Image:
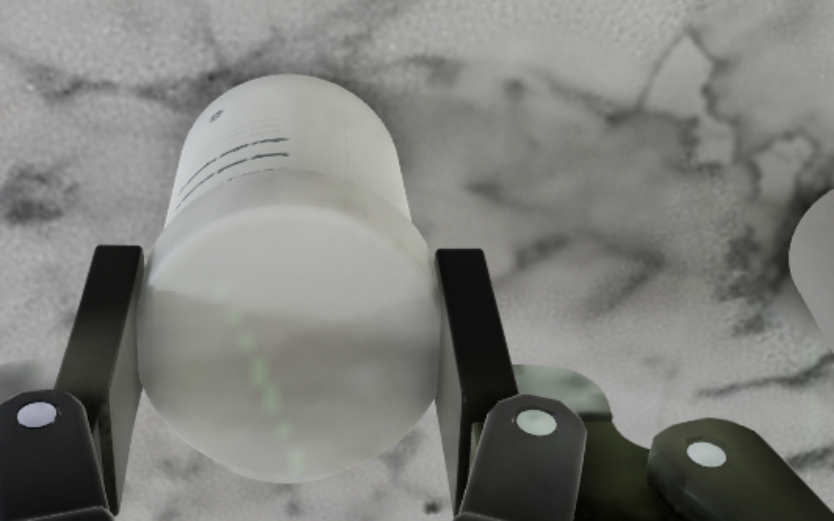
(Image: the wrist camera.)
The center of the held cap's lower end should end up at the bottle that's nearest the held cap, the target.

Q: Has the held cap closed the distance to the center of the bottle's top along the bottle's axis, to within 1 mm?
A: No
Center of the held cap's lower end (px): [290, 304]
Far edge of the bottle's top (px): [283, 483]

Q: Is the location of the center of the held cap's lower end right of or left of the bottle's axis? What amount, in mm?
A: 0 mm
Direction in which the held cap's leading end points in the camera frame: [0.03, -0.39, 0.92]
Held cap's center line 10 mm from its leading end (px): [290, 337]
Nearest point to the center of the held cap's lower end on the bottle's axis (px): [285, 409]
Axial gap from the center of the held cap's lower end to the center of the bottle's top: 8 mm

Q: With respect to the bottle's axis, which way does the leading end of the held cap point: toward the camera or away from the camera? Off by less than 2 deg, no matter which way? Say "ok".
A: ok

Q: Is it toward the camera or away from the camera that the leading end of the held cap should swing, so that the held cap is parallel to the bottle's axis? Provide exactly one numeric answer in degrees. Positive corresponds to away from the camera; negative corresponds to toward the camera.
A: +1.5
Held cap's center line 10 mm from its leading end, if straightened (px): [290, 335]
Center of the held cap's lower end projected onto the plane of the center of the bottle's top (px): [291, 280]
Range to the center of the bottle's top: 21.1 cm
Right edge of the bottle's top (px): [406, 386]
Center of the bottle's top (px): [286, 382]

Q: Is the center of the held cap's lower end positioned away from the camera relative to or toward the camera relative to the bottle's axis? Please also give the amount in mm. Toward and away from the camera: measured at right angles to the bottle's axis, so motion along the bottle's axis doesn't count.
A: Toward, 19 mm

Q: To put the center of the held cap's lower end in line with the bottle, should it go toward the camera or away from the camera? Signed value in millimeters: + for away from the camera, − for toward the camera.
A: +19
